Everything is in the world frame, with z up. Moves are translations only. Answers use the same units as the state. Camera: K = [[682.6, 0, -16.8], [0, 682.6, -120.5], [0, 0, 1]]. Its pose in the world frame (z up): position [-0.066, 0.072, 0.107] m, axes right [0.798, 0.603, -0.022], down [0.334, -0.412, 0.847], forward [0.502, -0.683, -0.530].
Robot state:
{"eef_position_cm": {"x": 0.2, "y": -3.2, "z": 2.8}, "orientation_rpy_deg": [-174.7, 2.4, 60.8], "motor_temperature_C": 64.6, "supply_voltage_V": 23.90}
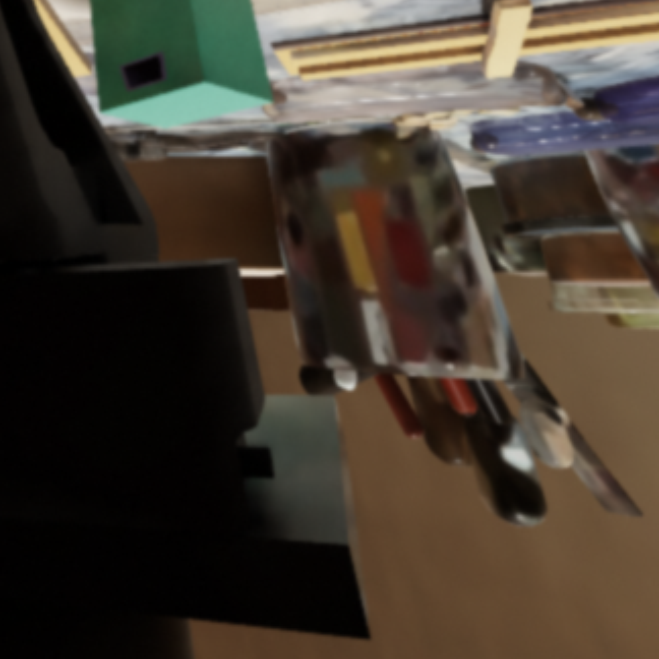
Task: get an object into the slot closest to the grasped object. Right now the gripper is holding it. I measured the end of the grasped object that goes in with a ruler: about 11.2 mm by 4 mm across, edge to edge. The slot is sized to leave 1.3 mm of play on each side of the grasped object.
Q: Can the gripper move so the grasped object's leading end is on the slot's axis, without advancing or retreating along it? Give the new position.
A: {"x": 0.2, "y": -1.8, "z": 2.9}
